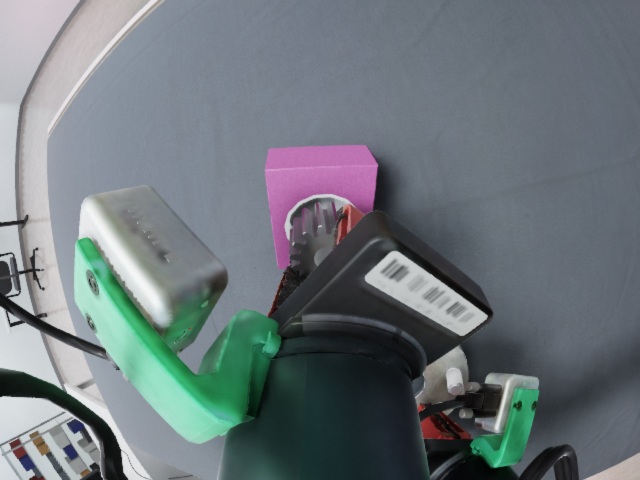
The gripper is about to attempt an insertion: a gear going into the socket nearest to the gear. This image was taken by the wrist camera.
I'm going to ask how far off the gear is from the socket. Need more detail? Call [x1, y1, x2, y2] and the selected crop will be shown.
[260, 150, 390, 280]
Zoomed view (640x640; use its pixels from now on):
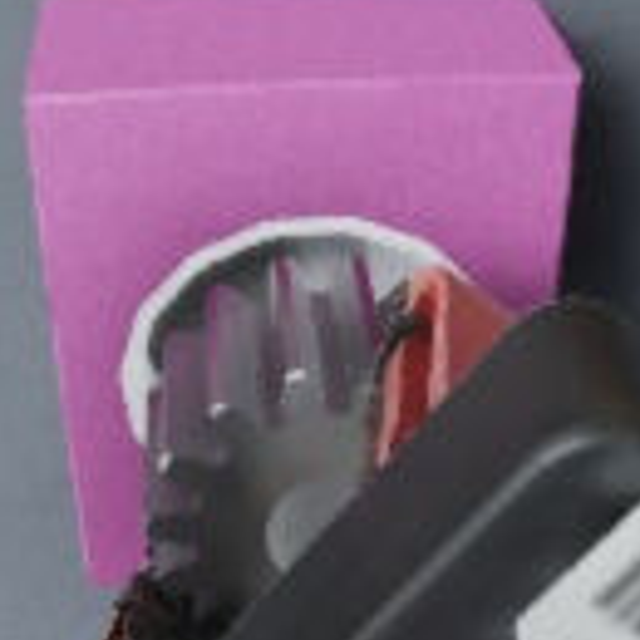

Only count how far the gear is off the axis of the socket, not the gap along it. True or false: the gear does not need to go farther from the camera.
False

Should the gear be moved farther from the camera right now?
Yes

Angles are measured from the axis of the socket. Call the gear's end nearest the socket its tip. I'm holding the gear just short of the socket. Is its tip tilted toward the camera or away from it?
Away from the camera.

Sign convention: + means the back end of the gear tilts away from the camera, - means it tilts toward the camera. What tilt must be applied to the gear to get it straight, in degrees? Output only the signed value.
+4

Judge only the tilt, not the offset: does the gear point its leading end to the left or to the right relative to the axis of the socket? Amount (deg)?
Right, 1°
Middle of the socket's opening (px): (311, 379)
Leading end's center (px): (319, 402)
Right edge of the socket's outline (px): (480, 352)
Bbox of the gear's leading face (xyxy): [147, 252, 486, 535]
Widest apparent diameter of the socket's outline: 343 px
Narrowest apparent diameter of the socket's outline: 270 px
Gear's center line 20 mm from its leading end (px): (333, 502)
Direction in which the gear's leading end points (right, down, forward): [-0.07, -0.58, 0.81]
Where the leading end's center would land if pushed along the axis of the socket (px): (309, 342)
